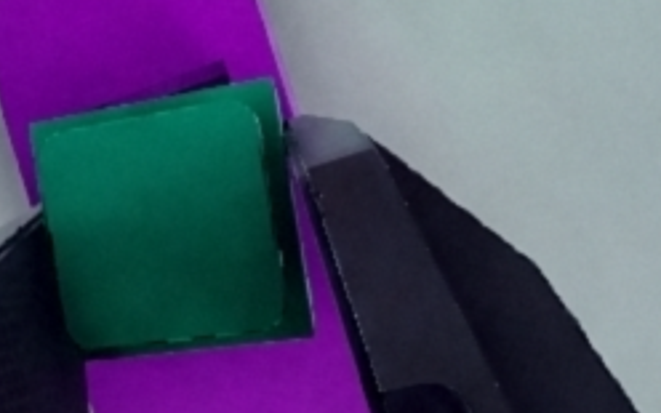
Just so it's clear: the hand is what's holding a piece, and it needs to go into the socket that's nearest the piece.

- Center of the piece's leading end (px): [189, 217]
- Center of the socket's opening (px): [163, 180]
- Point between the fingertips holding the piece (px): [172, 194]
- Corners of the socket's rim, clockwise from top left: [54, 122], [223, 58], [283, 244], [107, 294]
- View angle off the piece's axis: 10°
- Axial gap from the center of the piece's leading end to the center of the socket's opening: 13.6 mm
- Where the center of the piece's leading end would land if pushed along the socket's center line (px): [208, 211]
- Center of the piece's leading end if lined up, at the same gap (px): [139, 182]

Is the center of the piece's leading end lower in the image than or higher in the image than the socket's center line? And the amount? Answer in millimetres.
5.0 mm lower

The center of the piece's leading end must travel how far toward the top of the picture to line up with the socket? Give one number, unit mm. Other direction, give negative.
5.0

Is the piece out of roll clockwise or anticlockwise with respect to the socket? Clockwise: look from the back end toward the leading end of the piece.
Clockwise

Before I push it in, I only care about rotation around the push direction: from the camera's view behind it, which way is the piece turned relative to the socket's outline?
Clockwise

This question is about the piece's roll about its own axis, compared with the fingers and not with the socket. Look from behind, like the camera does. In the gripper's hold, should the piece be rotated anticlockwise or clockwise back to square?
It should be rotated anticlockwise by 8 degrees.
